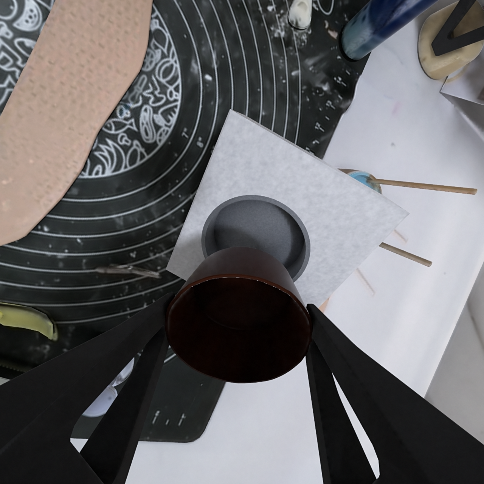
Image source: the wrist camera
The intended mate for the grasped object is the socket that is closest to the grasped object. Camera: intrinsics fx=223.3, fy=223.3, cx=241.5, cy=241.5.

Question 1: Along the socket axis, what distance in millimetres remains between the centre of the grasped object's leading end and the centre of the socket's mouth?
20.2 mm
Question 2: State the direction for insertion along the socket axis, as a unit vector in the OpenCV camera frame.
[0.21, -0.42, 0.88]
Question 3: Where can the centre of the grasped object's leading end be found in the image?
(242, 290)
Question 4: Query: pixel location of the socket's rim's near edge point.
(269, 202)
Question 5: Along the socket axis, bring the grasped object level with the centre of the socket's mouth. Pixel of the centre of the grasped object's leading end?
(248, 270)
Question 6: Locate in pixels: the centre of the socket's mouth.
(253, 249)
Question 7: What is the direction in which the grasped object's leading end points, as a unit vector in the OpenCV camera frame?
[0.07, -0.43, 0.90]
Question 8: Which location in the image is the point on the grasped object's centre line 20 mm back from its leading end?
(239, 316)
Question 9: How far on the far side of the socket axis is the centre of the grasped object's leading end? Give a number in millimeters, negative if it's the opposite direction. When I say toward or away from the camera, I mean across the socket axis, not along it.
+15.8
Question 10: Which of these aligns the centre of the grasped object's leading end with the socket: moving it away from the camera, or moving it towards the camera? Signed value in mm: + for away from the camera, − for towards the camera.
-15.8
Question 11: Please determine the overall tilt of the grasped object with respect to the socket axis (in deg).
8.1
